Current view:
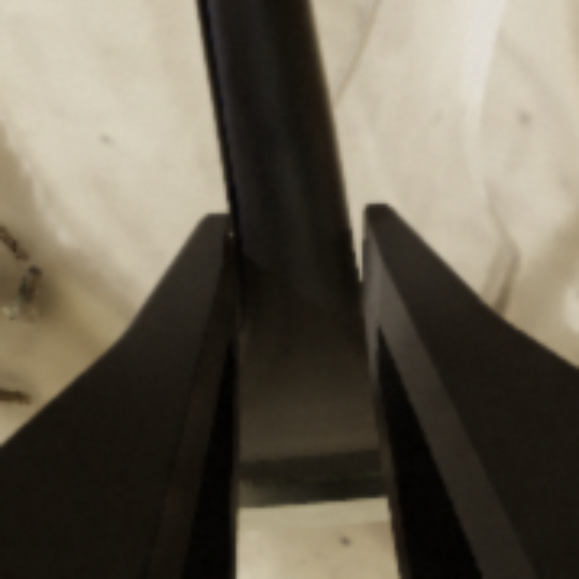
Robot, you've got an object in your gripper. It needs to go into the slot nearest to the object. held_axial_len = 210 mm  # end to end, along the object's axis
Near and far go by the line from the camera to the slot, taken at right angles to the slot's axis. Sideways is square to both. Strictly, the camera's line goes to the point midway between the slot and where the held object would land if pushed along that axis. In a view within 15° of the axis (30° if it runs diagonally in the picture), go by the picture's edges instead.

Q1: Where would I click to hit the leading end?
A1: (336, 472)
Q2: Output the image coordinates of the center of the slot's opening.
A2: (351, 468)
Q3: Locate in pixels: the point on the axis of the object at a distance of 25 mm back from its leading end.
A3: (329, 435)
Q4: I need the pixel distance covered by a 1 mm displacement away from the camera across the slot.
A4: 4.6
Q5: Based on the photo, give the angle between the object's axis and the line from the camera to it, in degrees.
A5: 16°
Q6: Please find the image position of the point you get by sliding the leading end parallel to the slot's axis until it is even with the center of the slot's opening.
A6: (337, 473)
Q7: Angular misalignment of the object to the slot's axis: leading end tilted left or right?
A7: left
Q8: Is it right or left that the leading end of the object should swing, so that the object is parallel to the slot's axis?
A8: right
